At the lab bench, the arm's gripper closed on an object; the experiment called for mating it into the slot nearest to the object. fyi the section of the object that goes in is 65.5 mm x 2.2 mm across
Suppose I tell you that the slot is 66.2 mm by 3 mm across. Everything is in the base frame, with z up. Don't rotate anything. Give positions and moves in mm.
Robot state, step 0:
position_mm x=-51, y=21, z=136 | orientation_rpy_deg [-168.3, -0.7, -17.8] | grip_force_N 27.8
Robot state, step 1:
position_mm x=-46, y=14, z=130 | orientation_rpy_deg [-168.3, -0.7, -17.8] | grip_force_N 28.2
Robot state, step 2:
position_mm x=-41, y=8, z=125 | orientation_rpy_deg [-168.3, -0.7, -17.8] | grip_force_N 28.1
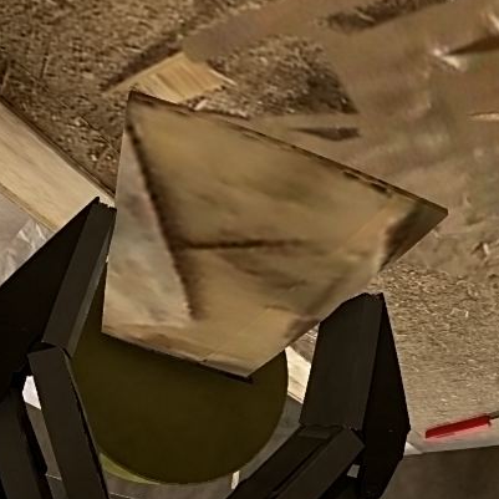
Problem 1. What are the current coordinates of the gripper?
x=-41, y=8, z=125
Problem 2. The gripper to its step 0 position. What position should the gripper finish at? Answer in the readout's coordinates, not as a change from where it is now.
x=-51, y=21, z=136
